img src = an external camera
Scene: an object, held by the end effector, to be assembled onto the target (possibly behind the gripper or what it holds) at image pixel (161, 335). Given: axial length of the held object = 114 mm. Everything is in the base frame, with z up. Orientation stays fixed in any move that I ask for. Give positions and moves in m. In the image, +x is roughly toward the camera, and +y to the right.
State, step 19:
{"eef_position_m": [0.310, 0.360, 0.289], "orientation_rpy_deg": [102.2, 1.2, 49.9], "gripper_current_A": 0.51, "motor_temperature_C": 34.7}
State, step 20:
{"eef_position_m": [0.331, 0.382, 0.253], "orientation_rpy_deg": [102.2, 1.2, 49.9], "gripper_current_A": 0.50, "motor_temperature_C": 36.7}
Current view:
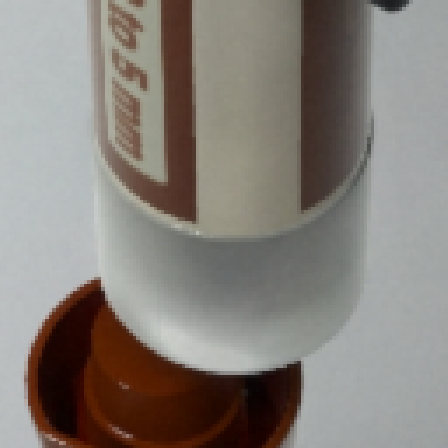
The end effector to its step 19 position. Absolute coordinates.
[0.310, 0.360, 0.289]
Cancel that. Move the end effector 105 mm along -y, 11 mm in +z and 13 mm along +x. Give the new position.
[0.344, 0.277, 0.264]
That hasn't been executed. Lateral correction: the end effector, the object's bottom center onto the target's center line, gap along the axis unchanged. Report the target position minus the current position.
[0.004, -0.005, 0.000]
